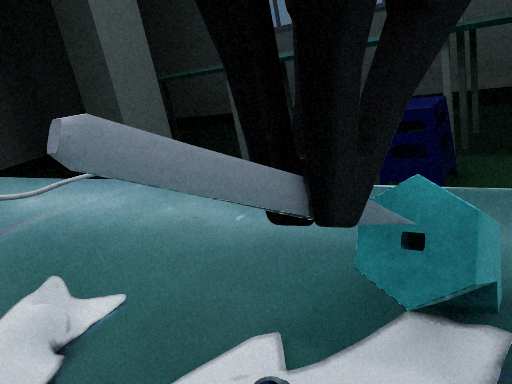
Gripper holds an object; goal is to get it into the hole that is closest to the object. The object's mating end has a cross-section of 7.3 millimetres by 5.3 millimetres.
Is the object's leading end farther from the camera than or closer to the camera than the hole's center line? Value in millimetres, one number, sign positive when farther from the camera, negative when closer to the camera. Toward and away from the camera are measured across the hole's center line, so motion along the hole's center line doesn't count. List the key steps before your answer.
Leading end at (406, 223), hole at (412, 241)
Gap along the axis ≈ 12.5 mm
Pushed straight in, it lands at (417, 226)
Its miss has a component of 1.2 px closer to the camera
Scale that way ≈ 3.03 px/mm
Offset = 1.2 / 3.03 = 0.4 mm
Answer: -0.4

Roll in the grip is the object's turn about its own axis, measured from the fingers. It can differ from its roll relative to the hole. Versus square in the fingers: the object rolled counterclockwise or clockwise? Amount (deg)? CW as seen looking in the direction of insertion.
1° counterclockwise

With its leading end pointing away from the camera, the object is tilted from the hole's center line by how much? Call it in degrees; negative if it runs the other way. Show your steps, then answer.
If it were straight, the object would be seen about 17° from end-on
It's seen about 20° from end-on
Its tail end leans 20 - 17 = 3° farther from the camera, so its leading end points closer to the camera
Answer: -3
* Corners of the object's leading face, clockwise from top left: (396, 221), (415, 223), (415, 225), (396, 224)
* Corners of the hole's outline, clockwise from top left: (401, 231), (425, 233), (424, 251), (400, 248)
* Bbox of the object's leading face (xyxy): [396, 221, 415, 225]
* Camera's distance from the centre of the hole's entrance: 15.9 cm
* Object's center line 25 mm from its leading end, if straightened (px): (378, 216)
